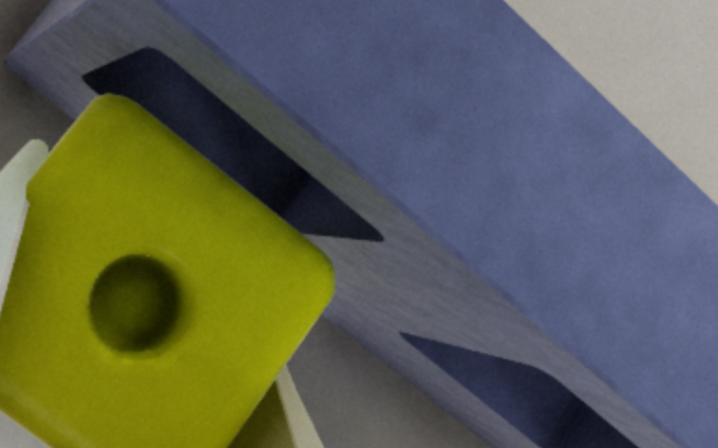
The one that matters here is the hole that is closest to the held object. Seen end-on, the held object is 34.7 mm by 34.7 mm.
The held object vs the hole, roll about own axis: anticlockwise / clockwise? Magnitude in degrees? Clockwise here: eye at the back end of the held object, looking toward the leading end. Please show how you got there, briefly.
Across its leading end, its midline runs from [95, 100] to [306, 267]
Matched to the hole, that would run from [98, 98] to [299, 266]
So it's rolled about 8° anticlockwise
=> anticlockwise, 8 degrees
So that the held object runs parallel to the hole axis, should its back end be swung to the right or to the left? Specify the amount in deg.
right, 2 degrees
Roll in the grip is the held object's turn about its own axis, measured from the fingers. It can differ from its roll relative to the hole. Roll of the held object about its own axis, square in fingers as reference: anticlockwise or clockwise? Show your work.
Across its leading end, its midline runs from [95, 100] to [306, 267]
Square in the fingers, that would run from [98, 98] to [299, 266]
So it's rolled about 8° anticlockwise
=> anticlockwise
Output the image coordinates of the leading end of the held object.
[202, 185]
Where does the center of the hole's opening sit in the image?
[220, 152]
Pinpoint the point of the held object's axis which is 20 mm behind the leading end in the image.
[105, 315]
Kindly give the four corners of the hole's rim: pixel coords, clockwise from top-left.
[76, 77], [153, 43], [393, 243], [268, 230]
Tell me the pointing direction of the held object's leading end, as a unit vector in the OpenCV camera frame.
[0.59, -0.78, 0.19]
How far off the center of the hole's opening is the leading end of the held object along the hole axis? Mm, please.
4.8 mm
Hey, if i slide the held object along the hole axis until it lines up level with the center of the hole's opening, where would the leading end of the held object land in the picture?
[223, 155]
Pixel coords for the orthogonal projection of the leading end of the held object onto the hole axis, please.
[198, 182]
